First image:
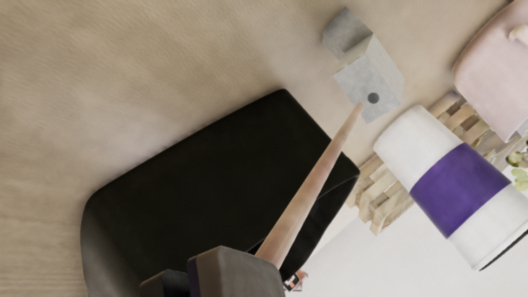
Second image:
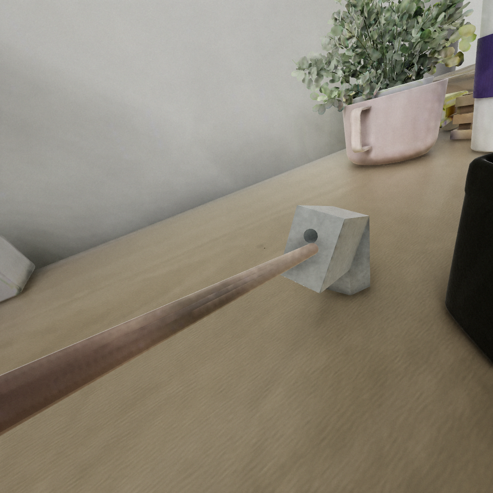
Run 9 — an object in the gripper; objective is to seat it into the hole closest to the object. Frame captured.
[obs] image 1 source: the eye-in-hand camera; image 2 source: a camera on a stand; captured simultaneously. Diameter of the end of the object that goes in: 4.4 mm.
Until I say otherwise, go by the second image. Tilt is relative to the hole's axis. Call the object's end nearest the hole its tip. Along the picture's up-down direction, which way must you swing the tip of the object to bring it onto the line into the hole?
Downward
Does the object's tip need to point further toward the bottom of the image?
Yes
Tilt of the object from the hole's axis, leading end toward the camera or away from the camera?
toward
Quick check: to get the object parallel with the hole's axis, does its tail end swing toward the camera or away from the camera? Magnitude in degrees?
toward, 3.2°
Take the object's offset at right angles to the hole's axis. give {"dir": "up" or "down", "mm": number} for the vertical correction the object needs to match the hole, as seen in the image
{"dir": "up", "mm": 4.5}
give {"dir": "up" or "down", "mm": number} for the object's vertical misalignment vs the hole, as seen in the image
{"dir": "down", "mm": 4.5}
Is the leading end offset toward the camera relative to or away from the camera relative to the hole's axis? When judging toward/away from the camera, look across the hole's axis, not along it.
toward
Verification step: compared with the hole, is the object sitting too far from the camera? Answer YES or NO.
NO
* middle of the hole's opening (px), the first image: (373, 98)
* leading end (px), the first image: (360, 106)
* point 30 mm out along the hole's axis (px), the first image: (367, 118)
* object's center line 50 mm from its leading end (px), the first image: (341, 136)
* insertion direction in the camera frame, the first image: [0.24, -0.36, 0.90]
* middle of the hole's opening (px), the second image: (310, 235)
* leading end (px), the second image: (313, 248)
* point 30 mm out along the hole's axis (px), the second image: (268, 245)
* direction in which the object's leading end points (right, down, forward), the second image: [0.61, -0.19, 0.77]
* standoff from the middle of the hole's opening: 8.4 mm
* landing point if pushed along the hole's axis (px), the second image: (322, 245)
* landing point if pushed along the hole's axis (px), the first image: (361, 100)
